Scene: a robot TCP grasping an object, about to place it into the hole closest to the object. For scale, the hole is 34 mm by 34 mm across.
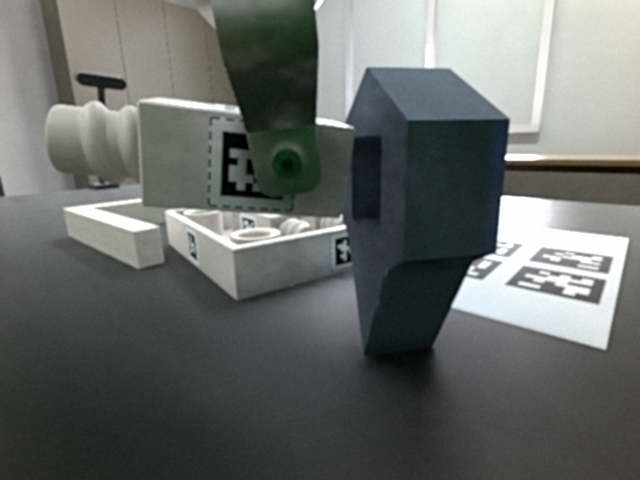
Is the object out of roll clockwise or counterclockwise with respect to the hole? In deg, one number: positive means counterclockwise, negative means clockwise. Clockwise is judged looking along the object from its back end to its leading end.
-8.4

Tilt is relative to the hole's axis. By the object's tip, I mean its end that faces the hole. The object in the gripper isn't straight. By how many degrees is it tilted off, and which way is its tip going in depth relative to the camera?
2.3°, tip away from the camera

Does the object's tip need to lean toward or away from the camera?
It needs to lean toward the camera.

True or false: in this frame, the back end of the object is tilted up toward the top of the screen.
True

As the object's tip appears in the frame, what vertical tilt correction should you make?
Tip tilted up

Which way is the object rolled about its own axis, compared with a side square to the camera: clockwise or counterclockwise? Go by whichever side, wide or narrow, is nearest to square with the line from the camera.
Clockwise

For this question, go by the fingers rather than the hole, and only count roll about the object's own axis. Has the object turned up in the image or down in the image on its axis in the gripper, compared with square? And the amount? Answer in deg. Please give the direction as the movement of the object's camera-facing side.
0.8° up
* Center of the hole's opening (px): [364, 182]
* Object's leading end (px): [336, 166]
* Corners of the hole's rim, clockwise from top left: [351, 136], [382, 133], [380, 237], [351, 219]
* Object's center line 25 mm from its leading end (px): [267, 160]
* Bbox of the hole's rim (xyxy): [351, 133, 382, 237]
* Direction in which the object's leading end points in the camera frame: [0.97, 0.05, 0.25]
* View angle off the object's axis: 74.0°
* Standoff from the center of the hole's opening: 10.6 mm
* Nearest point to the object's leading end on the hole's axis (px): [336, 184]
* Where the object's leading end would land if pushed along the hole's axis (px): [365, 165]
